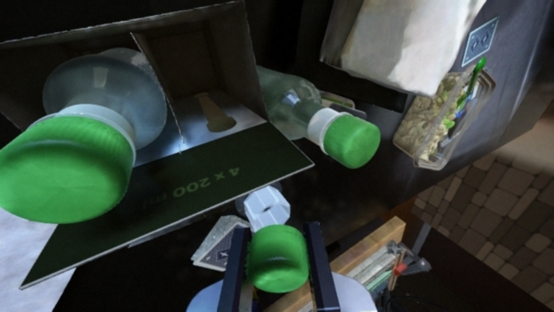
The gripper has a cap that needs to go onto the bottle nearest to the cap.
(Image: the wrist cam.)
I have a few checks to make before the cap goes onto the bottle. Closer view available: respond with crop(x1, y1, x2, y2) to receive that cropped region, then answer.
crop(210, 180, 330, 300)
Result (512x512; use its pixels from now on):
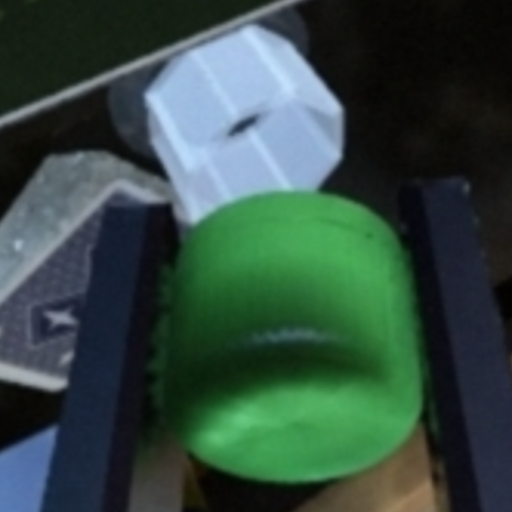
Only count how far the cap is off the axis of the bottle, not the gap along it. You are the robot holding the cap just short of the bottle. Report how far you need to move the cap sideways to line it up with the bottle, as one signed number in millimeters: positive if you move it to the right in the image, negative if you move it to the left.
+3.9 mm
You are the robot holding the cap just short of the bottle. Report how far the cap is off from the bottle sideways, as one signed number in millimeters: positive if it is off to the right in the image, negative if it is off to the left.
-3.9 mm
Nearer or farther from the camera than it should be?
farther
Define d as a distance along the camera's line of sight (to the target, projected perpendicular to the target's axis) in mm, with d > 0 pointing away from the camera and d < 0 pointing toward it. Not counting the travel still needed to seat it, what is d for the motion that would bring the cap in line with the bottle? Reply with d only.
-10.0
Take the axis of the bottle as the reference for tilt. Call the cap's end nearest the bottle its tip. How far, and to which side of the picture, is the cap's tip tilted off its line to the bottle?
25° to the right
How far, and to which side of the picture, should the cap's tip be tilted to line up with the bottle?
25° to the left
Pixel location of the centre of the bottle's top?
(269, 164)
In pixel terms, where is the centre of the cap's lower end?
(290, 267)
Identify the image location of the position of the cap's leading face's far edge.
(323, 332)
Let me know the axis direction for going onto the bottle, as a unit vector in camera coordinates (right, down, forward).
[-0.45, -0.45, 0.77]
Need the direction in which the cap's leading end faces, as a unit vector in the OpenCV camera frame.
[-0.01, -0.51, 0.86]
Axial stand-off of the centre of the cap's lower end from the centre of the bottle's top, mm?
5.8 mm
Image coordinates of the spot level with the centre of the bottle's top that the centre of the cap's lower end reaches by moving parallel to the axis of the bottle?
(268, 228)
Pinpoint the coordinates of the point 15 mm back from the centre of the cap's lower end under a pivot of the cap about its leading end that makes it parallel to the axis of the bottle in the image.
(359, 384)
